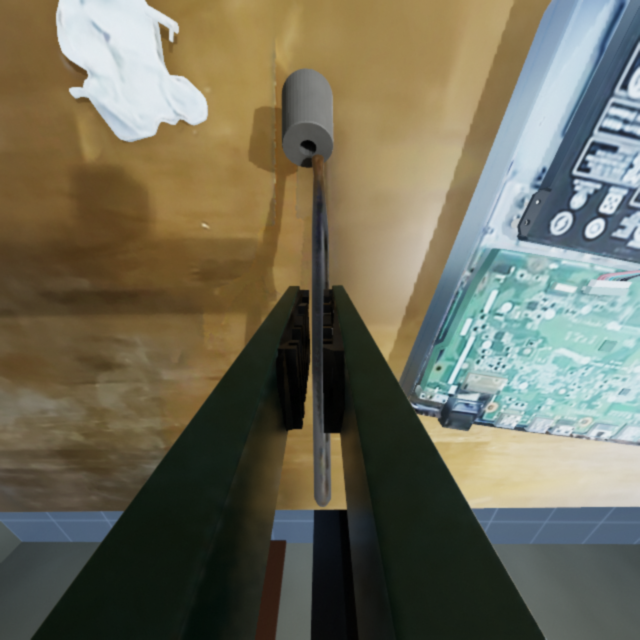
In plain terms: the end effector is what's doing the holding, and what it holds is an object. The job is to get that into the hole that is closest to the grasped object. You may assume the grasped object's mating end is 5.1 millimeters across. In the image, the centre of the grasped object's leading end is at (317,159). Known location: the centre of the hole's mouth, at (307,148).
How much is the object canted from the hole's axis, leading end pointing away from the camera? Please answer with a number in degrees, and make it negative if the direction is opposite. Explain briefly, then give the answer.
Leading end at (317,159)
50 mm back along its center line: (319,278)
If it were straight, that would be at (319,278)
The difference has a component of 0.7 px away from the camera
At about 0.57 px/mm, that's 0.7 / 0.57 = 1.2 mm
Its tail end leans asin(1.2 / 50) = 1° that way, so its leading end points towards the camera
Answer: -1
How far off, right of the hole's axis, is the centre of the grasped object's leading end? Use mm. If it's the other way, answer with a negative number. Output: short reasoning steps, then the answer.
Leading end at (317,159), hole at (307,148)
Gap along the axis ≈ 2.8 mm
Pushed straight in, it lands at (317,152)
Its miss has a component of 9.7 px right
Scale that way ≈ 2.42 px/mm
Offset = 9.7 / 2.42 = 4.0 mm
Answer: 4.0
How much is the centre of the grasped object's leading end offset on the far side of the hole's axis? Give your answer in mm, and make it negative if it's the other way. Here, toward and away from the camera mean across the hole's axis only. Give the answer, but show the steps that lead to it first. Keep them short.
Leading end at (317,159), hole at (307,148)
Gap along the axis ≈ 2.8 mm
Pushed straight in, it lands at (317,152)
Its miss has a component of 4.8 px away from the camera
Scale that way ≈ 2.12 px/mm
Offset = 4.8 / 2.12 = 2.3 mm
Answer: 2.3
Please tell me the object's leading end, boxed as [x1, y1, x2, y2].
[311, 154, 323, 164]
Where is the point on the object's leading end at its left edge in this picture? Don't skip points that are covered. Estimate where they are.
(311,159)
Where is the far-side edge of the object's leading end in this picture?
(317,164)
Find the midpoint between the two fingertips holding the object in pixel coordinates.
(316,315)
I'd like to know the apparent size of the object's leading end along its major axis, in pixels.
12
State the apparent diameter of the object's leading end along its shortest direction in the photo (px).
10
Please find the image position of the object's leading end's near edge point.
(317,154)
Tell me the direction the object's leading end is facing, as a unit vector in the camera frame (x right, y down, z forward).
[-0.01, -1.00, 0.01]
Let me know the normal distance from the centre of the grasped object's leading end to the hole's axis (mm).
4.6
